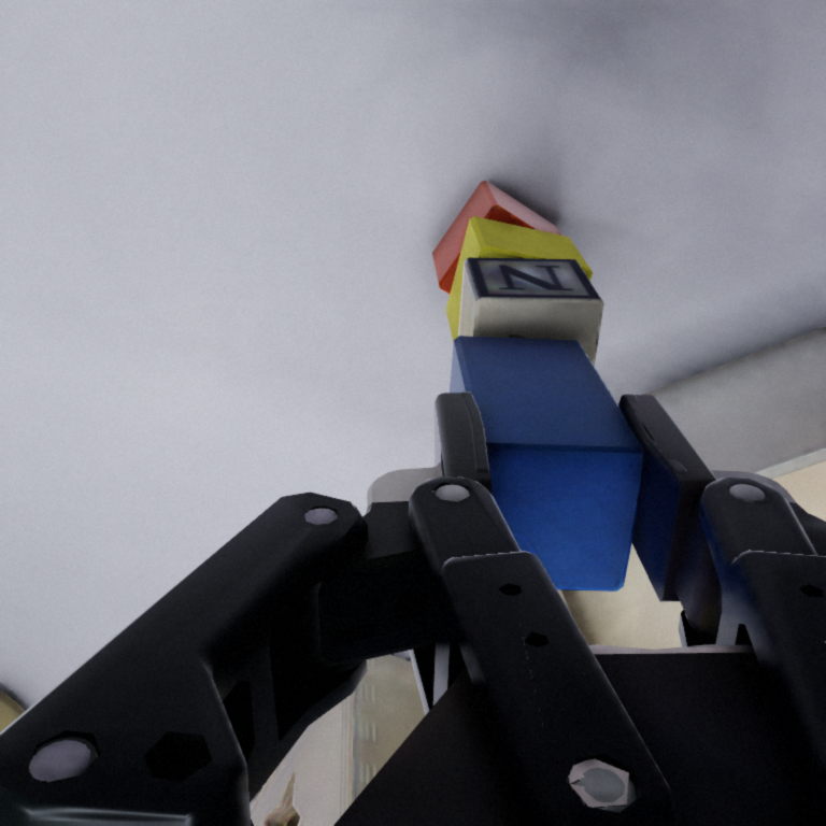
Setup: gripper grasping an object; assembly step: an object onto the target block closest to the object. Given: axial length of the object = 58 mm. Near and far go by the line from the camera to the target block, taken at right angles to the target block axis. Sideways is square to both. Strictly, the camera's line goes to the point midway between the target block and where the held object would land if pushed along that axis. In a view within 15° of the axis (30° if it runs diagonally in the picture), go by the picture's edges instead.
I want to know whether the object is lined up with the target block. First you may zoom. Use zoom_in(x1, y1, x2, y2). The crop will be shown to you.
zoom_in(360, 250, 740, 630)
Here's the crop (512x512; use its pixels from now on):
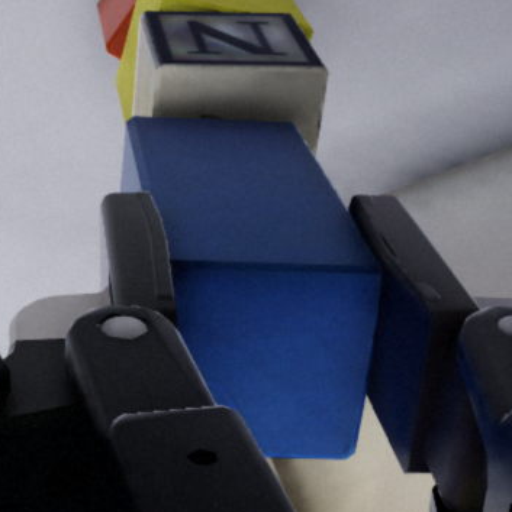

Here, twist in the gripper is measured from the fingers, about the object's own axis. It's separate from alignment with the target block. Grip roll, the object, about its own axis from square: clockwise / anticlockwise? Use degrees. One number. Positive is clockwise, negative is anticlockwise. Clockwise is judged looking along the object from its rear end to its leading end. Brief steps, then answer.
Across its leading end, its midline runs from [118, 194] to [287, 200]
Square in the fingers, that would run from [118, 196] to [287, 197]
So it's rolled about 2° clockwise
Final answer: 2

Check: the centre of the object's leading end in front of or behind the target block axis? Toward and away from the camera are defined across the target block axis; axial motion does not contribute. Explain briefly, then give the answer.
Leading end at [203, 197], target block at [234, 145]
Gap along the axis ≈ 4.2 mm
Pushed straight on, it lands at [199, 186]
Its miss has a component of 26.0 px away from the viewer
Scale that way ≈ 5.04 px/mm
Offset = 26.0 / 5.04 = 5.2 mm
Final answer: Behind

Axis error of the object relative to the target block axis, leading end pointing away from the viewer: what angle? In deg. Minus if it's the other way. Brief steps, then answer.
If it were straight, the object would be seen about 29° from end-on
It's seen about 24° from end-on
Its rear end leans 29 - 24 = 5° toward the viewer, so its leading end points away from the viewer
Final answer: 5
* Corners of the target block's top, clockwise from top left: [156, 63], [331, 67], [307, 222], [143, 219]
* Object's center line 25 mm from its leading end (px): [224, 258]
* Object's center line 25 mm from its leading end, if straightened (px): [226, 271]
